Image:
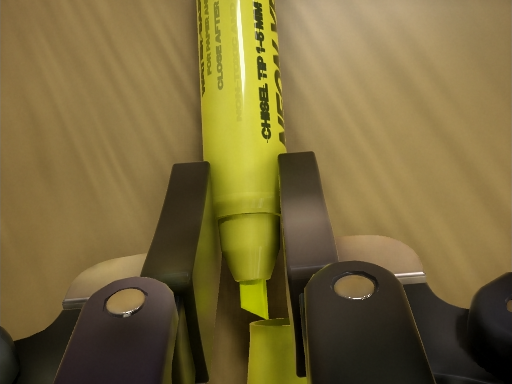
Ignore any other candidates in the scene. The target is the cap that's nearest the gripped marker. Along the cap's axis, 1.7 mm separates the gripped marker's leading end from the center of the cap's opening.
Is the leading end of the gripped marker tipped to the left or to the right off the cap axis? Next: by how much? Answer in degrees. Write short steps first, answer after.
Leading end at x=259, y=319
50 mm back along its center line: x=244, y=75
If it were straight, that would be at x=245, y=67
The difference has a component of 1.9 px to the left
At about 4.85 px/mm, that's 1.9 / 4.85 = 0.4 mm
Its rear end leans asin(0.4 / 50) = 0° that way
Final answer: 0°
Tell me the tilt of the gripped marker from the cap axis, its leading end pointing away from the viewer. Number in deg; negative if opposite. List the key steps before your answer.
Leading end at x=259, y=319
50 mm back along its center line: x=244, y=75
If it were straight, that would be at x=245, y=67
The difference has a component of 6.6 px away from the viewer
At about 1.68 px/mm, that's 6.6 / 1.68 = 3.9 mm
Its rear end leans asin(3.9 / 50) = 4° that way, so its leading end points toward the viewer
Final answer: -4
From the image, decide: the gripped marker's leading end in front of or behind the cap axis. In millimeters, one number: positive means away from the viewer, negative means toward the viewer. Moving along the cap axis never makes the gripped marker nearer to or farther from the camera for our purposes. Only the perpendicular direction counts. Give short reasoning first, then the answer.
Leading end at x=259, y=319, cap at x=284, y=321
Gap along the axis ≈ 1.7 mm
Pushed straight in, it lands at x=260, y=328
Its miss has a component of 5.6 px toward the viewer
Scale that way ≈ 0.59 px/mm
Offset = 5.6 / 0.59 = 9.5 mm
Final answer: -9.5
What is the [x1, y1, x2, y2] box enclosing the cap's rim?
[253, 318, 316, 325]
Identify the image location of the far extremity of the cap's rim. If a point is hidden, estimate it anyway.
x=284, y=318
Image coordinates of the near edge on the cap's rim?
x=285, y=325
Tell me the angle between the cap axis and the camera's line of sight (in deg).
84°
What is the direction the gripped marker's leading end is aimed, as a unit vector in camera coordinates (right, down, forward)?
[0.06, 0.98, -0.20]
